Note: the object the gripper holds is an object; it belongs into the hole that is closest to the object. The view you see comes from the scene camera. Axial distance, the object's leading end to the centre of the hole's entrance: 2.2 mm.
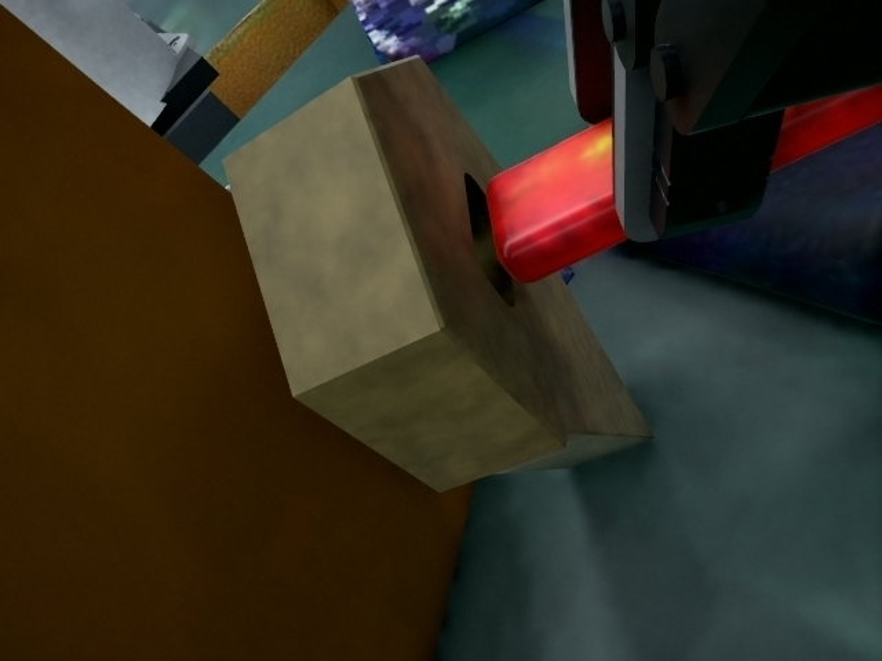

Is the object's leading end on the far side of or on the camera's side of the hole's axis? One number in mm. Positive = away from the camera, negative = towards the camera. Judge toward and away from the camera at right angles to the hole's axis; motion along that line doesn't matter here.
-3
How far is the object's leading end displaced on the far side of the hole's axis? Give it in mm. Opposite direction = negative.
-3
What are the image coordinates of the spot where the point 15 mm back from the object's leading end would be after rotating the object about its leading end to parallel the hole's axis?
[566, 200]
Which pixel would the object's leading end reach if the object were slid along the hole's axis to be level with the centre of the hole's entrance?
[486, 240]
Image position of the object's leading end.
[496, 235]
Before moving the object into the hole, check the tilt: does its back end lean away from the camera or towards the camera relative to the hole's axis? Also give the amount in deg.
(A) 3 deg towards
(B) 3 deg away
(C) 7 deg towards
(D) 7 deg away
B
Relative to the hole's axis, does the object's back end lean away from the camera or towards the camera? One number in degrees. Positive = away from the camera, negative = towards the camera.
+3
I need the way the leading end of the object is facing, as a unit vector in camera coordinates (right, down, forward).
[-0.86, 0.39, 0.33]
